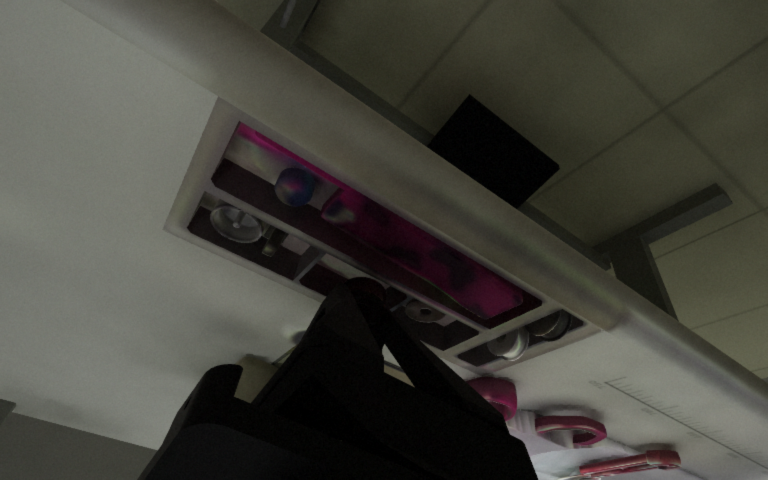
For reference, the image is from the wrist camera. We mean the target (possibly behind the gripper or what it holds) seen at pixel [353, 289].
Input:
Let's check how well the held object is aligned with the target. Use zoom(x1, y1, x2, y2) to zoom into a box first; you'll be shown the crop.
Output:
zoom(230, 170, 500, 440)
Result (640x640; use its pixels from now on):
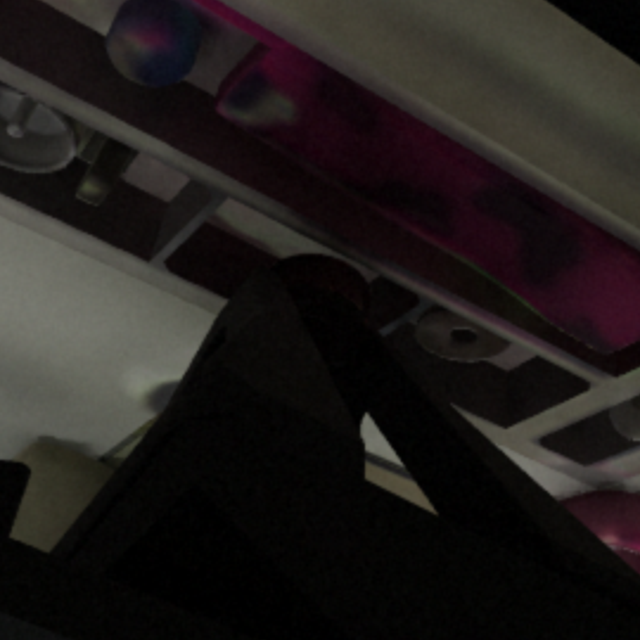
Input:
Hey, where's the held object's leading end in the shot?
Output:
(316, 294)
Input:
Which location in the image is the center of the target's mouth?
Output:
(291, 282)
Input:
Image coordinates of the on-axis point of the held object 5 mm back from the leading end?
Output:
(312, 313)
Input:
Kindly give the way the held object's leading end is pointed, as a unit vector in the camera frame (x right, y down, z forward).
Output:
[0.09, -0.61, 0.79]
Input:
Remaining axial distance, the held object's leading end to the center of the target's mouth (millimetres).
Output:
5.3 mm
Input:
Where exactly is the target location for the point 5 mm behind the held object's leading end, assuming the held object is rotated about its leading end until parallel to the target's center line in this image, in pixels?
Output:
(312, 316)
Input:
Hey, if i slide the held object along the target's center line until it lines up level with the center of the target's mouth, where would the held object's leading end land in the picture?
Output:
(320, 270)
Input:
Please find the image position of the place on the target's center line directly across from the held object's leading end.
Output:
(286, 305)
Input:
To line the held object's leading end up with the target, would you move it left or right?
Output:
left
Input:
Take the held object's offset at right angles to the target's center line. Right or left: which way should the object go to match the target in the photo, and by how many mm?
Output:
Left, 5.0 mm
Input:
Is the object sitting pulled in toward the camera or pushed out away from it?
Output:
Pulled in toward the camera, 5.9 mm.
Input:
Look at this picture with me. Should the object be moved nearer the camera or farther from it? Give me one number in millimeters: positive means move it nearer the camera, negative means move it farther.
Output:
-5.9 mm
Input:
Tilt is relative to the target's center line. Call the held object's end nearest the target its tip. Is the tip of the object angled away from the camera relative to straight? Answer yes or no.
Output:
yes
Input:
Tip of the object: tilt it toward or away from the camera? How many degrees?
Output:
Toward, 11°
